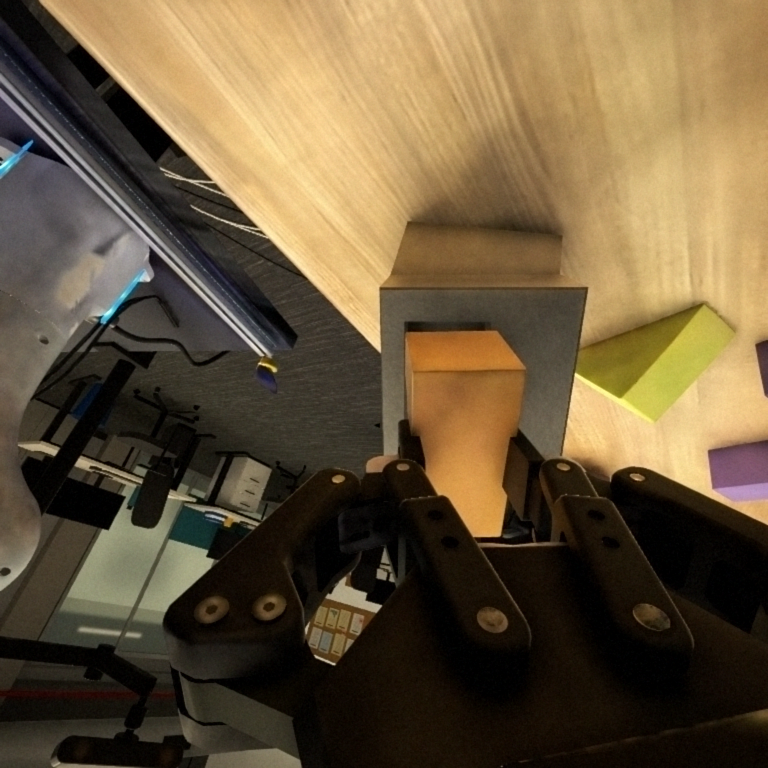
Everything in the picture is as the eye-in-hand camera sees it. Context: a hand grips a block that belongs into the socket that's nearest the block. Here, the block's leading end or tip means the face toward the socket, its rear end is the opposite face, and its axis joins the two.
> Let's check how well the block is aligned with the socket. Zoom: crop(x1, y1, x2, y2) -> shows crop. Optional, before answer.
crop(260, 210, 600, 550)
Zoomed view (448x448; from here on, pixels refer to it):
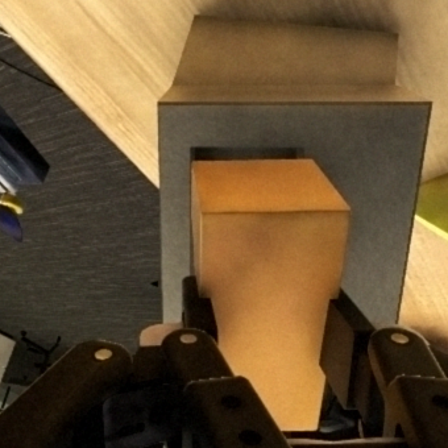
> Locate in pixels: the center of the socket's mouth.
(242, 249)
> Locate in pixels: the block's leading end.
(244, 263)
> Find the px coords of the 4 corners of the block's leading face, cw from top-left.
(190, 159), (311, 157), (289, 350), (188, 352)
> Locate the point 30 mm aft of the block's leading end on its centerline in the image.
(259, 316)
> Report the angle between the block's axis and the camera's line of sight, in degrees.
32°
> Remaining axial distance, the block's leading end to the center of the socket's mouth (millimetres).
17.6 mm
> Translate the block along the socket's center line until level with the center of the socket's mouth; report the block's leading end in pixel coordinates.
(243, 243)
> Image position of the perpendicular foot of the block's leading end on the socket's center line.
(243, 270)
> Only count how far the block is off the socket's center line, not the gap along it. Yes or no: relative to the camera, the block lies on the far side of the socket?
No
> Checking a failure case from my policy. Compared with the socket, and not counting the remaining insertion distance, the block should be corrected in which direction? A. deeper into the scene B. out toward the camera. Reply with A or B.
A
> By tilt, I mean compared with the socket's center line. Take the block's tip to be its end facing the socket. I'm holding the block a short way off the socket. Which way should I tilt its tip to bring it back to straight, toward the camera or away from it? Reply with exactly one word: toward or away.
away
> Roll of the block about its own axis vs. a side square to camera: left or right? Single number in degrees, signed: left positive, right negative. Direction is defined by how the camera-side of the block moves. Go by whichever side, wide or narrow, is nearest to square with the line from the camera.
-17
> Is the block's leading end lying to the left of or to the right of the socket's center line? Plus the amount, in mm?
right, 0.5 mm
